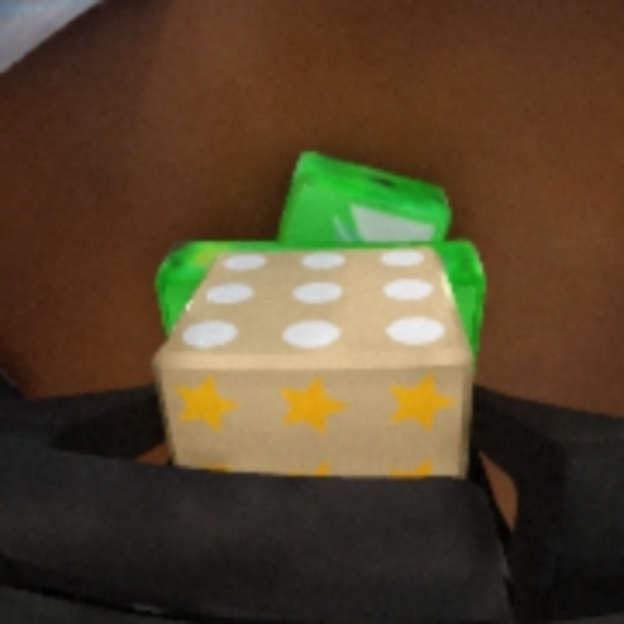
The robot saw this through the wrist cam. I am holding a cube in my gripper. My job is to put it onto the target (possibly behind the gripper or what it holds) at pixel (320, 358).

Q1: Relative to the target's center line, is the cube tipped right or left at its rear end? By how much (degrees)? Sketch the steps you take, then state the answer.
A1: Leading end at [330, 346]
30 mm back along its center line: [324, 413]
If it were straight, that would be at [325, 429]
The difference has a component of 2.4 px left
At about 4.75 px/mm, that's 2.4 / 4.75 = 0.5 mm
Its rear end leans asin(0.5 / 30) = 1° that way, so its leading end points right
Answer: 1 degree left

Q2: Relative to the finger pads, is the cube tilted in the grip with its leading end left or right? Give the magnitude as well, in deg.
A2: 0 degrees

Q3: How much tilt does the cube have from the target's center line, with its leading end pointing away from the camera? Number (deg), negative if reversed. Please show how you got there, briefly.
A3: If it were straight, the cube would be seen about 37° from end-on
It's seen about 29° from end-on
Its rear end leans 37 - 29 = 8° closer to the camera, so its leading end points farther from the camera
Answer: 8

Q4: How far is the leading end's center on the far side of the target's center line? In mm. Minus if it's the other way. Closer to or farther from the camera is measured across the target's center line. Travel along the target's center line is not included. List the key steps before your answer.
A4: Leading end at [330, 346], target at [320, 358]
Gap along the axis ≈ 5.3 mm
Pushed straight on, it lands at [331, 334]
Its miss has a component of 24.3 px closer to the camera
Scale that way ≈ 3.01 px/mm
Offset = 24.3 / 3.01 = 8.1 mm
Answer: -8.1

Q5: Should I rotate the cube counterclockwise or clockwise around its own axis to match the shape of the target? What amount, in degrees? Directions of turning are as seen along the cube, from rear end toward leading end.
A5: 2 degrees clockwise

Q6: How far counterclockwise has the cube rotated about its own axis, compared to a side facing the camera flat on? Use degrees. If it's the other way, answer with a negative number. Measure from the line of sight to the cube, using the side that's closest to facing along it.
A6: 8
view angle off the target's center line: 38 degrees
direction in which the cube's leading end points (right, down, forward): [0.04, -0.20, 0.98]
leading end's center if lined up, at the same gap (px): [319, 370]
